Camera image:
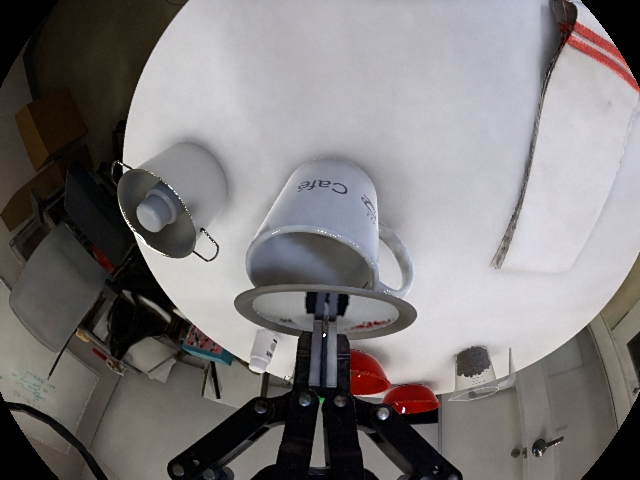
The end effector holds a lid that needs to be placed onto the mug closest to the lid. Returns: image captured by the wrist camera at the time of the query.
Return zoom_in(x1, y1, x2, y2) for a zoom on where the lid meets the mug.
zoom_in(150, 40, 500, 390)
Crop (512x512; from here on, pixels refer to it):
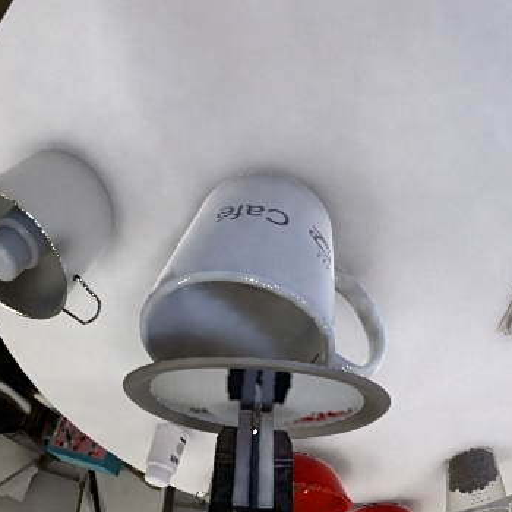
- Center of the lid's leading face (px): [256, 404]
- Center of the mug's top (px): [232, 354]
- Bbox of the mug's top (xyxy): [138, 275, 333, 408]
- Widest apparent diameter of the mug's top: 199 px
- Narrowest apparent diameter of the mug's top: 128 px
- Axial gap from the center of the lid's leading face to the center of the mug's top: 19.5 mm
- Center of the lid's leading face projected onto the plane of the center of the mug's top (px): [263, 365]
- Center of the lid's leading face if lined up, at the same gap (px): [222, 393]
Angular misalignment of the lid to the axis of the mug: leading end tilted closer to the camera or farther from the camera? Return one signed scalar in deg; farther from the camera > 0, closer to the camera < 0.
-15
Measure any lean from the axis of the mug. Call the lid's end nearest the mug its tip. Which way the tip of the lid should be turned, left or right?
It should be turned to the right.
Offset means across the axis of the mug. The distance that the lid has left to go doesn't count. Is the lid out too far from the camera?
Yes
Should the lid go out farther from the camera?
No
